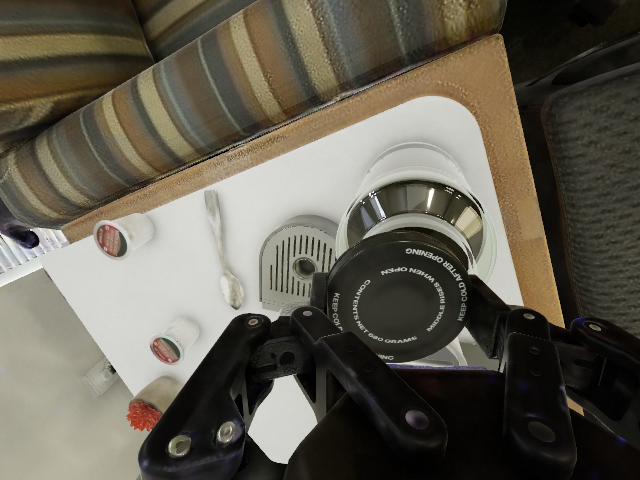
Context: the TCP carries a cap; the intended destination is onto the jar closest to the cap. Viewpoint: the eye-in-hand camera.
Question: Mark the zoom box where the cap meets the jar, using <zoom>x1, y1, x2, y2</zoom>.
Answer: <zoom>260, 150, 520, 410</zoom>
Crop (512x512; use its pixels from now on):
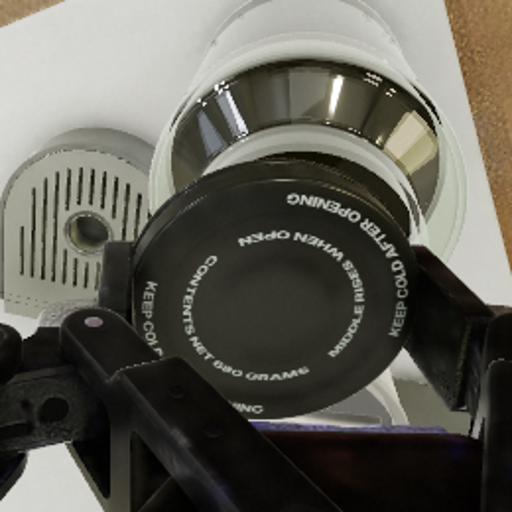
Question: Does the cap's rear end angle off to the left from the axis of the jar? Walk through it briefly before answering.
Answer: Leading end at (265, 287)
10 mm back along its center line: (273, 312)
If it were straight, that would be at (263, 310)
The difference has a component of 9.8 px to the right
At about 4.54 px/mm, that's 9.8 / 4.54 = 2.2 mm
Its rear end leans asin(2.2 / 10) = 13° that way, so its leading end points to the left
Answer: no
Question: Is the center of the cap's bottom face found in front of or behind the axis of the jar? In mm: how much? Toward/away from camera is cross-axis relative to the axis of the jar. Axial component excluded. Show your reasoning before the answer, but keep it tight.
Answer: Leading end at (265, 287), jar at (299, 255)
Gap along the axis ≈ 12.2 mm
Pushed straight on, it lands at (267, 262)
Its miss has a component of 8.9 px away from the viewer
Scale that way ≈ 3.45 px/mm
Offset = 8.9 / 3.45 = 2.6 mm
Answer: 2.6 mm behind
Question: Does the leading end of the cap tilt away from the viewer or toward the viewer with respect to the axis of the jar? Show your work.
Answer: Leading end at (265, 287)
10 mm back along its center line: (273, 312)
If it were straight, that would be at (263, 310)
The difference has a component of 1.1 px away from the viewer
At about 3.74 px/mm, that's 1.1 / 3.74 = 0.3 mm
Its rear end leans asin(0.3 / 10) = 2° that way, so its leading end points toward the viewer
Answer: toward
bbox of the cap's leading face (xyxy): [125, 157, 408, 396]
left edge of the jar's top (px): (180, 248)
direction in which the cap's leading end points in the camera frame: [0.02, -0.41, 0.91]
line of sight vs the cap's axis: 35°
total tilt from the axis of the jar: 13°
